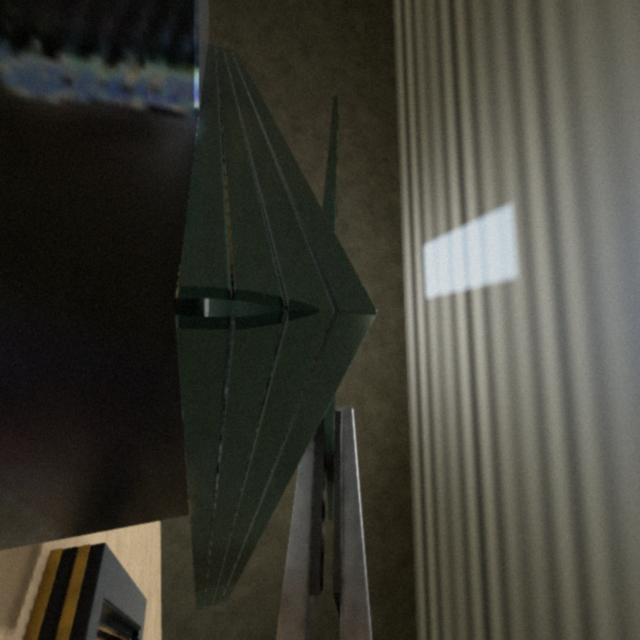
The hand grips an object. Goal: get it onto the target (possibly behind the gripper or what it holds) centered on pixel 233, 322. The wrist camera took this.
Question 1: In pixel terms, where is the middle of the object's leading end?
(330, 305)

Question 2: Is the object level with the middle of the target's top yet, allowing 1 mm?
no

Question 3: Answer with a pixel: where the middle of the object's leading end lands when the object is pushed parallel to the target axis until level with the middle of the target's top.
(230, 301)

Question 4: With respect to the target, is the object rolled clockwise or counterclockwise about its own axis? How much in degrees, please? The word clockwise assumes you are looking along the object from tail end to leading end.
0 degrees

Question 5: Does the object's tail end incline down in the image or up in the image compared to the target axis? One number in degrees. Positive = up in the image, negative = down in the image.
1

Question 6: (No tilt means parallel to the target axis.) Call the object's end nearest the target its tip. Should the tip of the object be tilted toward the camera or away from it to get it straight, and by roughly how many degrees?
Toward the camera, 24°

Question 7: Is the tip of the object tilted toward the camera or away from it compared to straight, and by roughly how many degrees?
Away from the camera, 24°

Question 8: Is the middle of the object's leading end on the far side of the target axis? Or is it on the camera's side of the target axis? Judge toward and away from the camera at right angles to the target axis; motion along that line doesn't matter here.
far side

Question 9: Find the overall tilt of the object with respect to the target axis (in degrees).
24 degrees
